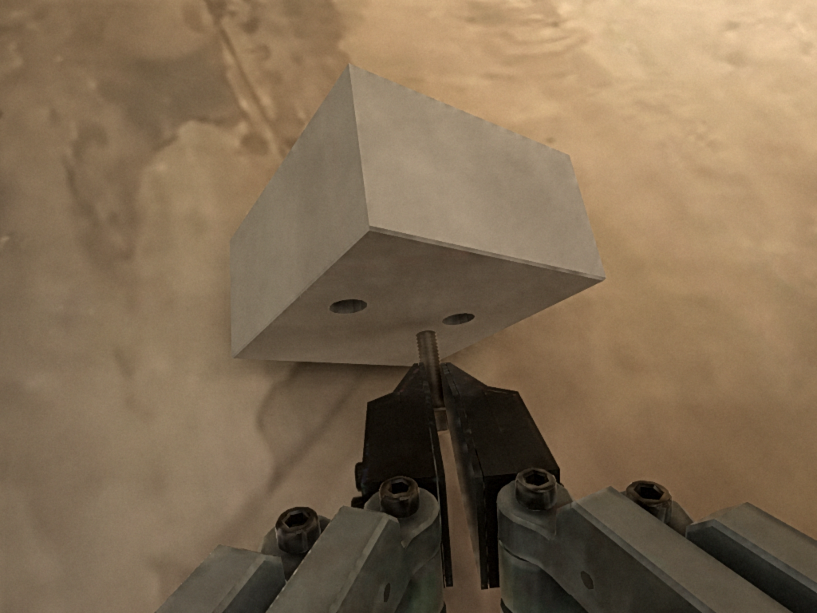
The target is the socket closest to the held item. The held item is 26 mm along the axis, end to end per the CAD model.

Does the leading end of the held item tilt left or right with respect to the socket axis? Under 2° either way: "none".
none

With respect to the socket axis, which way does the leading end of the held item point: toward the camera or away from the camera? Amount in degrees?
0°

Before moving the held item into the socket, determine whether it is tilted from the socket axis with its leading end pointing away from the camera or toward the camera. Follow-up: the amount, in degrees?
0°

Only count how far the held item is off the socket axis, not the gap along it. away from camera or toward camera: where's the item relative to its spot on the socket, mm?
toward camera, 4 mm

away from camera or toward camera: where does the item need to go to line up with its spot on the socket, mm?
away from camera, 4 mm

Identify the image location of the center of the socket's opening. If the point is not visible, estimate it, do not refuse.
(458, 319)

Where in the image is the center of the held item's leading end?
(425, 333)

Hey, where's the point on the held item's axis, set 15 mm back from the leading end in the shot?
(433, 388)

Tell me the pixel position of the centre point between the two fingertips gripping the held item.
(431, 370)

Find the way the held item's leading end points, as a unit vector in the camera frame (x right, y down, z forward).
[-0.13, -0.93, 0.35]

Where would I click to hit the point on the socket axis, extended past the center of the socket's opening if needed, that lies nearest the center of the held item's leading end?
(460, 331)

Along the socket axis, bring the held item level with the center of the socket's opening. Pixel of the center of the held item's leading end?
(423, 320)
